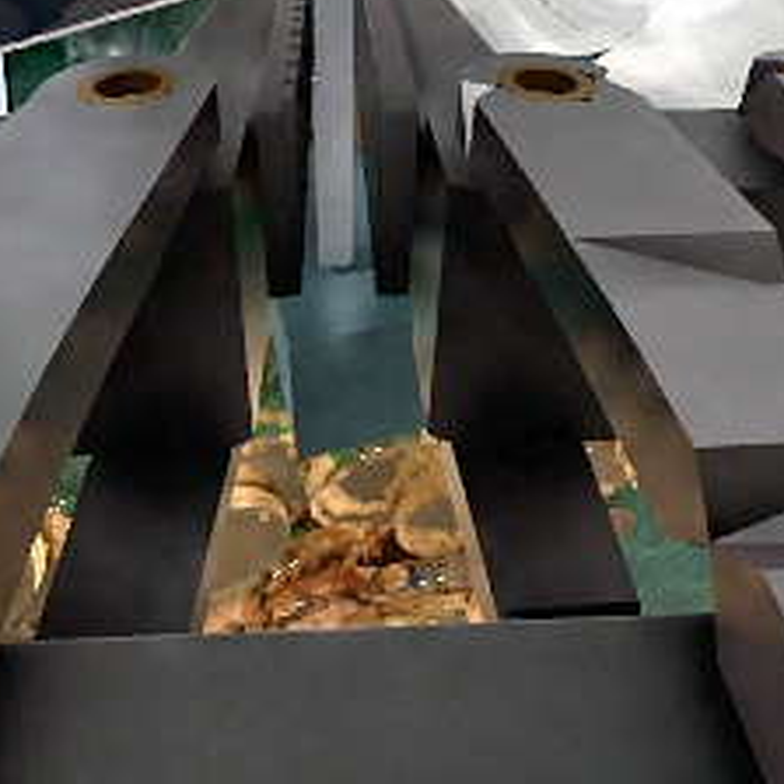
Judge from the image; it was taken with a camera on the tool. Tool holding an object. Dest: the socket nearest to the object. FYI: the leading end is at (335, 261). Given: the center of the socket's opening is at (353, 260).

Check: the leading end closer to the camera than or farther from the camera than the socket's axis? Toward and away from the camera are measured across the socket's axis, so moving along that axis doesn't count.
closer

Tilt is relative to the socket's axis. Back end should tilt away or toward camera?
toward

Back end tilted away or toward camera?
away

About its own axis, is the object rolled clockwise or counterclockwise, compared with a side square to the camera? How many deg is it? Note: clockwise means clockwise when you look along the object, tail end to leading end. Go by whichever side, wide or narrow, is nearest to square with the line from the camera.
Unclear from this view: somewhere between 20° clockwise and 15° counterclockwise. I'd look again from closer, or from another side.

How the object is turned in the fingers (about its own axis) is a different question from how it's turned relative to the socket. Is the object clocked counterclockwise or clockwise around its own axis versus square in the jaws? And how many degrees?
Hard to tell from this view: probably between 28° clockwise and 6° counterclockwise. I'd look again from closer, or from another side.

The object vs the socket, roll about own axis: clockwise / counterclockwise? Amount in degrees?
Can't tell exactly from this view: probably between 28° clockwise and 7° counterclockwise. I'd look again from closer, or from another side.

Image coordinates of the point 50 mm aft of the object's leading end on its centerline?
(333, 40)

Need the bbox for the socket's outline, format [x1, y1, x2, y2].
[325, 244, 382, 277]

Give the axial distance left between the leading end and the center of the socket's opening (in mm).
1.8 mm

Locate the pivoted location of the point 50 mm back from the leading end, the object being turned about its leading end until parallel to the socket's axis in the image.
(331, 48)

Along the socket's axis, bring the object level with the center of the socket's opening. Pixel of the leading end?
(335, 267)
